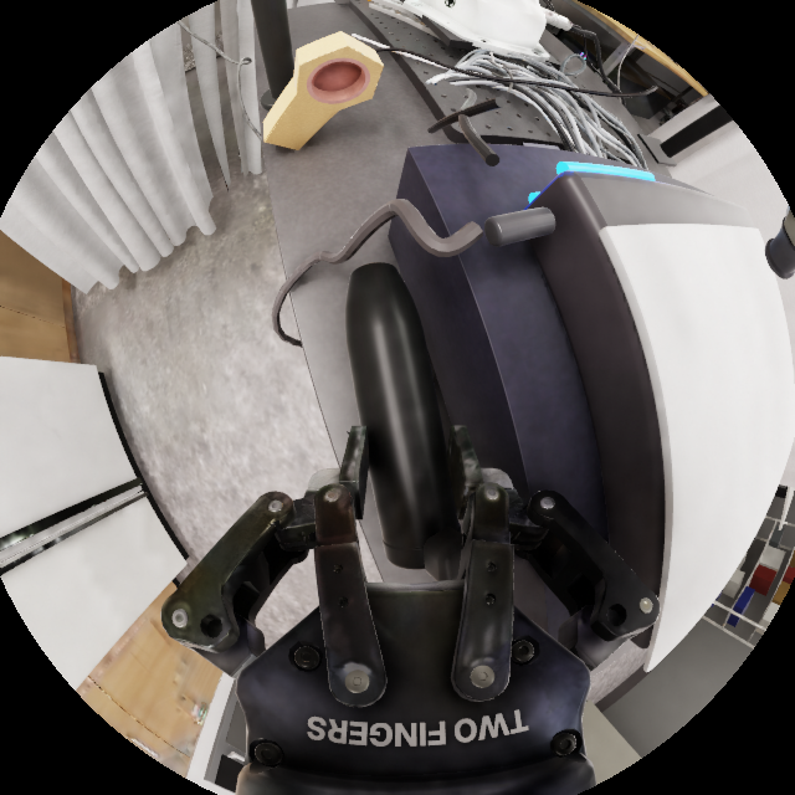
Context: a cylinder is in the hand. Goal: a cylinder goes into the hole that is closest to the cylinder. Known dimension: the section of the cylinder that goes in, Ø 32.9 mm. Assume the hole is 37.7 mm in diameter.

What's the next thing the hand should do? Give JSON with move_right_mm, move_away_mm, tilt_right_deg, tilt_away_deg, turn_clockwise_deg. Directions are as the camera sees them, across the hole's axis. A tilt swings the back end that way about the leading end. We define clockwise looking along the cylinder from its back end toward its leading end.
{"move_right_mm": 10.6, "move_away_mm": -18.7, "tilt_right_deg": 3, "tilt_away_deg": 7, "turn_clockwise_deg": 0}
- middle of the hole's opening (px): (338, 81)
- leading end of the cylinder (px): (372, 272)
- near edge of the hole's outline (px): (333, 62)
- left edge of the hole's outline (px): (311, 89)
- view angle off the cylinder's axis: 63°
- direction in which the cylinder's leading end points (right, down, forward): [-0.18, -0.98, 0.05]
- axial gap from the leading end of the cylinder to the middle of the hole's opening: 152.4 mm
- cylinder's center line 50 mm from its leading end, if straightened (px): (395, 362)
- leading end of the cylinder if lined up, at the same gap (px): (390, 253)
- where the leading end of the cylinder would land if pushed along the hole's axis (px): (329, 103)
